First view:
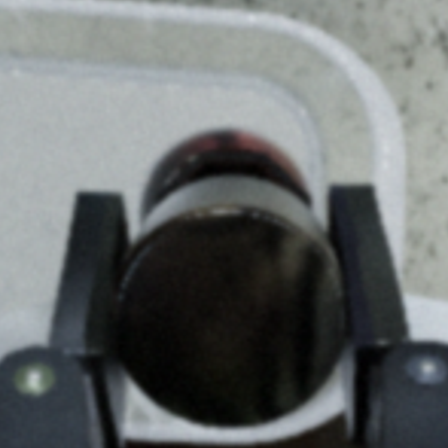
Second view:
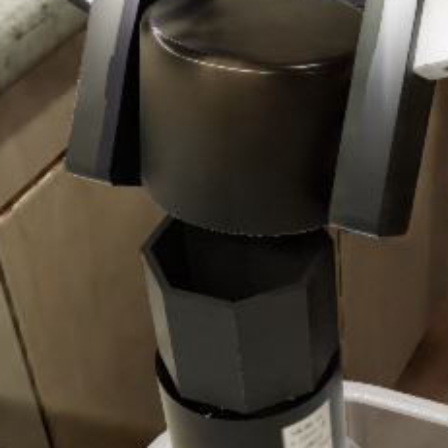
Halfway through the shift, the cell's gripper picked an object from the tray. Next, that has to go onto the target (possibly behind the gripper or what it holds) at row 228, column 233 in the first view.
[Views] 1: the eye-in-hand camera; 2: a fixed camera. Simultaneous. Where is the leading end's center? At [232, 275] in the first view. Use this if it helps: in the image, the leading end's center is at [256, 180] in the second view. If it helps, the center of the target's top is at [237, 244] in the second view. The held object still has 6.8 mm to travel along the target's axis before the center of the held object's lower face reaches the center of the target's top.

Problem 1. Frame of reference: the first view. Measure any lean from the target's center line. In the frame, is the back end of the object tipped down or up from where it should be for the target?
down
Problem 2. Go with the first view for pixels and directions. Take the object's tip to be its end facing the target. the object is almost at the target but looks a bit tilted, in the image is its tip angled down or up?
its tip is angled up.
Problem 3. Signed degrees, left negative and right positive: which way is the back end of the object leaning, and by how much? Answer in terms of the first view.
-2°
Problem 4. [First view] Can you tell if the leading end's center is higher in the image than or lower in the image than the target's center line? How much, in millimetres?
lower, 7.6 mm
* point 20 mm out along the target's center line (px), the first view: [236, 234]
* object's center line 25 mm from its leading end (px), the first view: [230, 324]
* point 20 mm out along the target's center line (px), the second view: [224, 134]
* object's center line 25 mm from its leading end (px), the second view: [261, 23]
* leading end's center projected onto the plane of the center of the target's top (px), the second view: [260, 215]
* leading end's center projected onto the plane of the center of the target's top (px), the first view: [231, 271]
